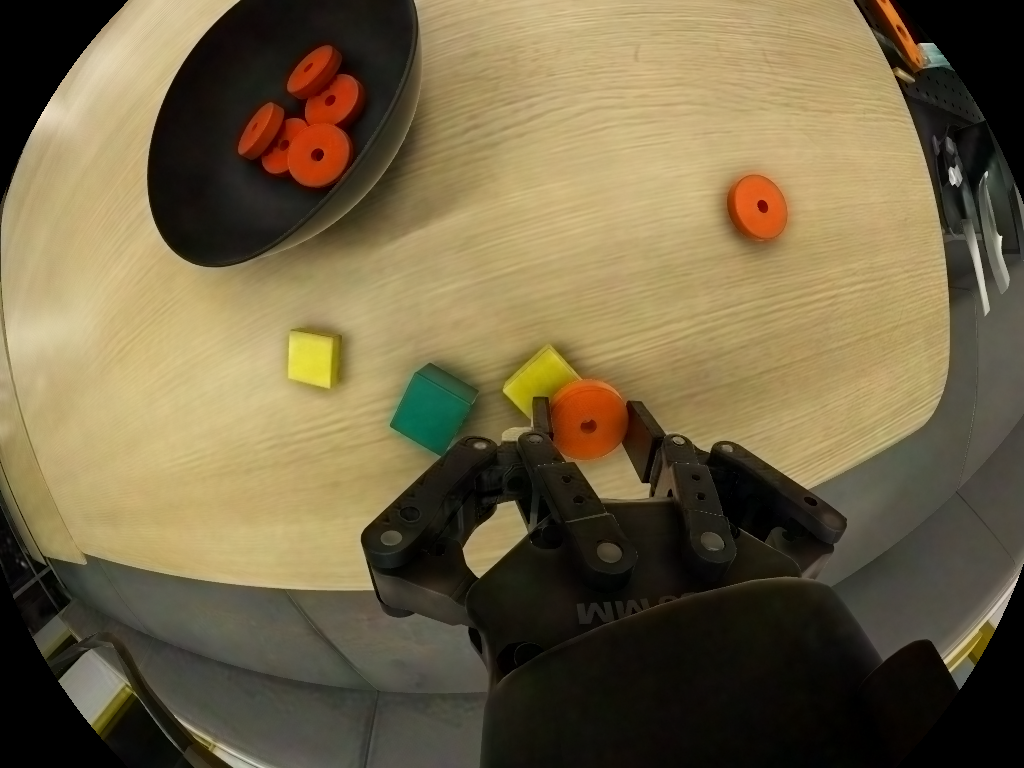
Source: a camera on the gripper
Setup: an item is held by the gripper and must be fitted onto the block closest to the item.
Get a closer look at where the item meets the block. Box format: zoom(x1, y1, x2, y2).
zoom(440, 310, 670, 540)
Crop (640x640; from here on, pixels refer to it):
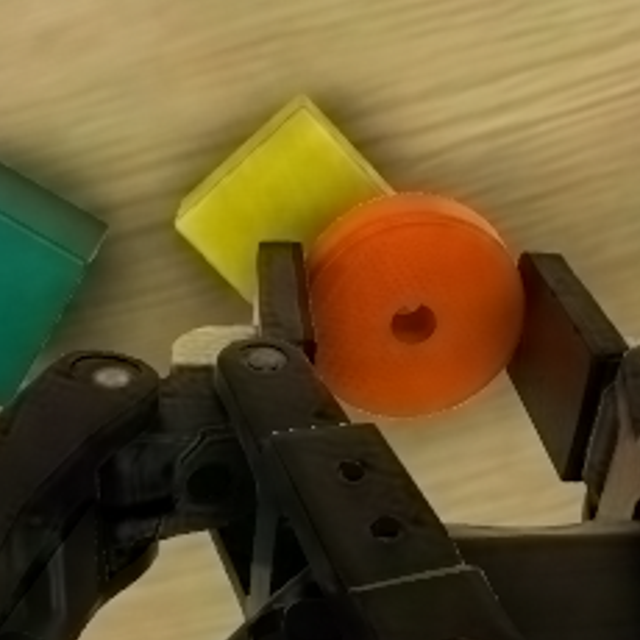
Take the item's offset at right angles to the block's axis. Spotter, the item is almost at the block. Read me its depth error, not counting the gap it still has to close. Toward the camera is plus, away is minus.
-11.9 mm
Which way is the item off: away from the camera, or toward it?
away
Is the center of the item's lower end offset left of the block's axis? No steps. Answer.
no
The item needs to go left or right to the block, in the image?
Left
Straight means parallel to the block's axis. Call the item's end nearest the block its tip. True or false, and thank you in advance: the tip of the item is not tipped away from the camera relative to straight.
True
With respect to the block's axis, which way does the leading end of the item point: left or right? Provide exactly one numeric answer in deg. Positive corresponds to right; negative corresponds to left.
-1
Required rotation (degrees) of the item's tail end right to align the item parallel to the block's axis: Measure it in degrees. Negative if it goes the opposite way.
-1
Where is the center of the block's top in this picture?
(296, 228)
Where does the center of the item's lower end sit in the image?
(404, 294)
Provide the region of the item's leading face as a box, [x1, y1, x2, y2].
[294, 190, 510, 389]
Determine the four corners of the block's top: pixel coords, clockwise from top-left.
(170, 225), (304, 103), (421, 232), (288, 346)
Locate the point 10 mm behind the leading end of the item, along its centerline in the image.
(415, 322)
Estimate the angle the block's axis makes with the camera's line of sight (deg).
16°
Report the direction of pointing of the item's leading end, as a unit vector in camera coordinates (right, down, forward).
[0.01, -0.37, 0.93]
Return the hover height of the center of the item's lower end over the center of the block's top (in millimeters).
11.6 mm
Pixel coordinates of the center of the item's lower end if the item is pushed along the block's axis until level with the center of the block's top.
(397, 272)
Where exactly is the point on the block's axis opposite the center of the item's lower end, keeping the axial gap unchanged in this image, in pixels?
(297, 248)
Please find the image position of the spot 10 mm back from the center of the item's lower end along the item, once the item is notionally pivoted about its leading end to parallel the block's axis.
(412, 315)
